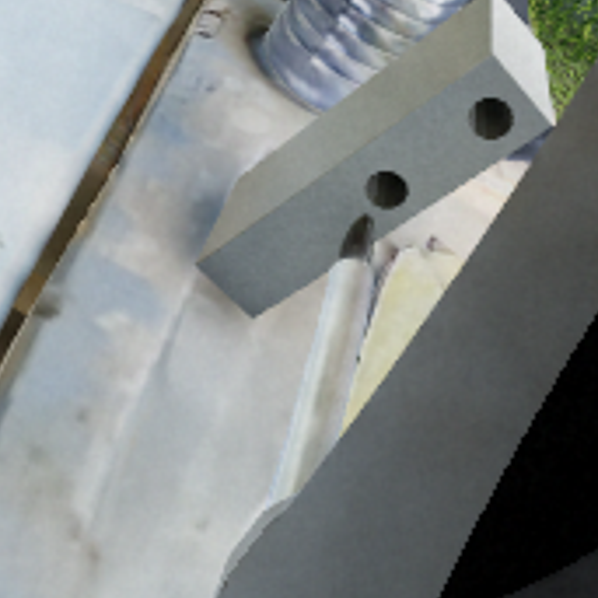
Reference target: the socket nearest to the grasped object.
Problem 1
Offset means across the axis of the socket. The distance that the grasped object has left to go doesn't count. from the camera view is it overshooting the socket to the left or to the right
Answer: to the left
